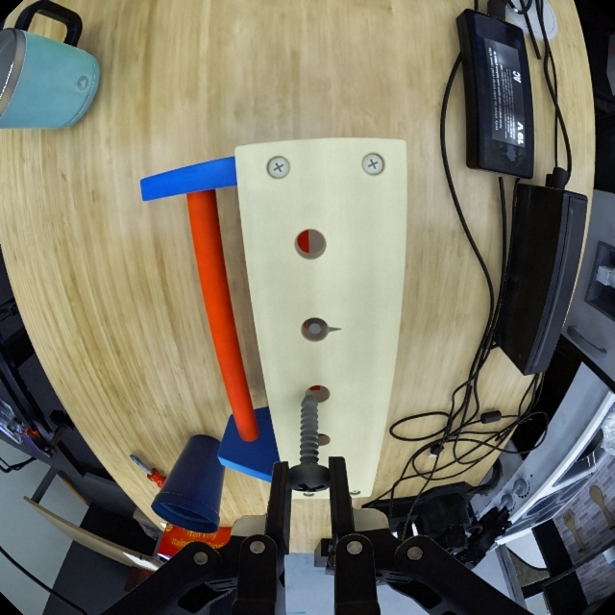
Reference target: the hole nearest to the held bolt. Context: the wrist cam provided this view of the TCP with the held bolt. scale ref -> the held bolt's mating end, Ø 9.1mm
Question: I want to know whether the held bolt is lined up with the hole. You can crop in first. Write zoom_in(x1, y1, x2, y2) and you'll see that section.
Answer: zoom_in(260, 360, 360, 460)
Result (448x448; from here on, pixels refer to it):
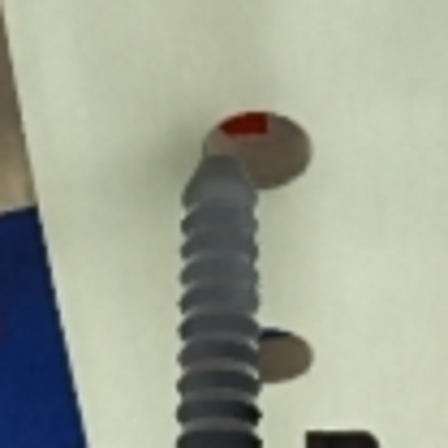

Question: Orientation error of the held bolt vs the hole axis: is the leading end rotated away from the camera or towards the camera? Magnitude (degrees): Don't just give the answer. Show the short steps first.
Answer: If it were straight, the held bolt would be seen about 43° from end-on
It's seen about 57° from end-on
Its tail end leans 57 - 43 = 14° away from the camera, so its leading end points towards the camera
Final answer: Towards, 14 degrees
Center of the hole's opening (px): (257, 152)
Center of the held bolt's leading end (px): (220, 167)
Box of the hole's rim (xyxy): [207, 114, 308, 188]
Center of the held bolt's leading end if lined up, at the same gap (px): (257, 167)
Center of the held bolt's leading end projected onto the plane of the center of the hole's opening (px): (220, 152)
